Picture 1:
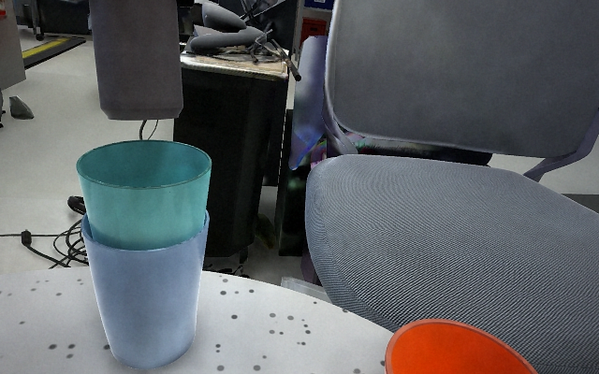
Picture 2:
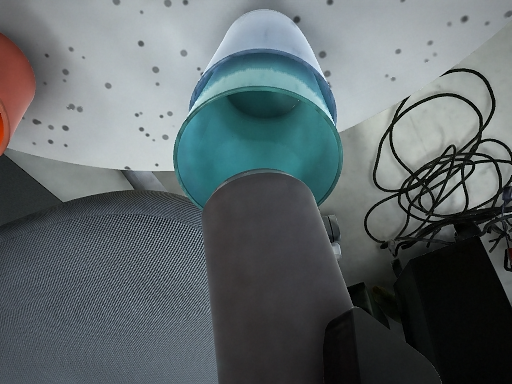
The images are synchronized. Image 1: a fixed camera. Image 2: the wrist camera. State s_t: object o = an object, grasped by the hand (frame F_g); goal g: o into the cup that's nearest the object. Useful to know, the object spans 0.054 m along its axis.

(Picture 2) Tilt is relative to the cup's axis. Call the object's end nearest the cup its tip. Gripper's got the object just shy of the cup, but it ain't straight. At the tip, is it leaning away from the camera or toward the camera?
Toward
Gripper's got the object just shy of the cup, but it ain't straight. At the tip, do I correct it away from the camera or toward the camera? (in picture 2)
Away
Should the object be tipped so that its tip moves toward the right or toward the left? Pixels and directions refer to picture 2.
Its tip should move toward the right.
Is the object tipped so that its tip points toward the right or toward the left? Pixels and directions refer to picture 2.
Its tip points toward the left.
